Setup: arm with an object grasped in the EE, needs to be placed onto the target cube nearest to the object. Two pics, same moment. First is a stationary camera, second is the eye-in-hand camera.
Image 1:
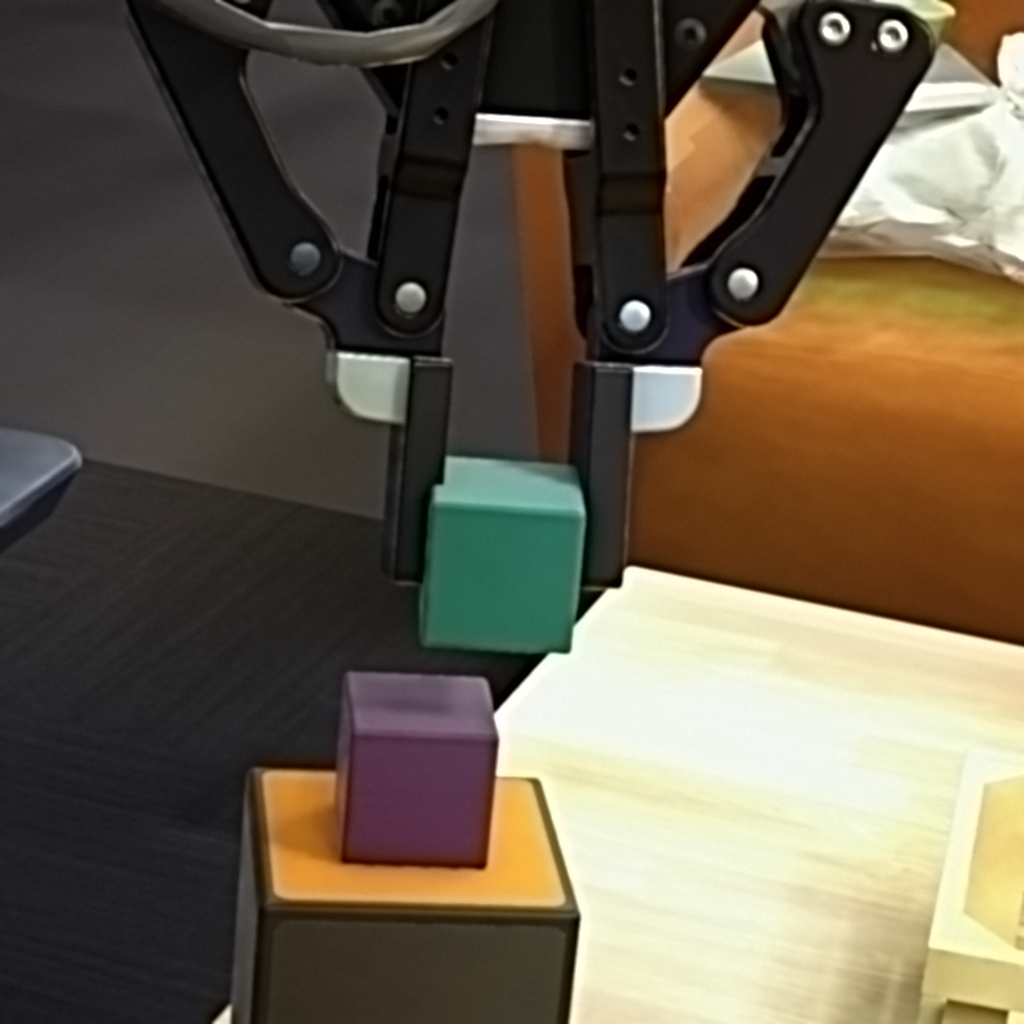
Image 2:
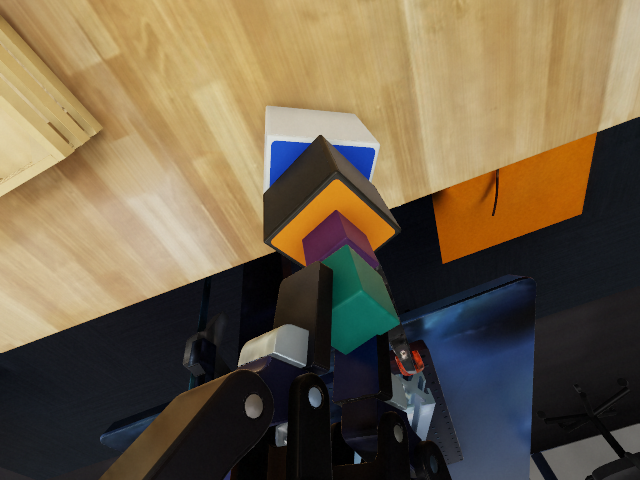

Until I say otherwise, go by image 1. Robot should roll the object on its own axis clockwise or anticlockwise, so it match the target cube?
anticlockwise
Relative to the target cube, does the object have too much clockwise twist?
Yes.
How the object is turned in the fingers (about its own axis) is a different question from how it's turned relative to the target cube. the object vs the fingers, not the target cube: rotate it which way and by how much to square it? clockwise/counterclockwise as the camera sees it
counterclockwise, 5°
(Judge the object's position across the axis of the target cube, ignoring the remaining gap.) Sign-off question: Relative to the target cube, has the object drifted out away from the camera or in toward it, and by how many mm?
In toward the camera, 1.8 mm
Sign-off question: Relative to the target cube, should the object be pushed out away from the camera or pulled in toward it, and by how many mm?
Out away from the camera, 1.8 mm
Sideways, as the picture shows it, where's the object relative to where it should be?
Too far right
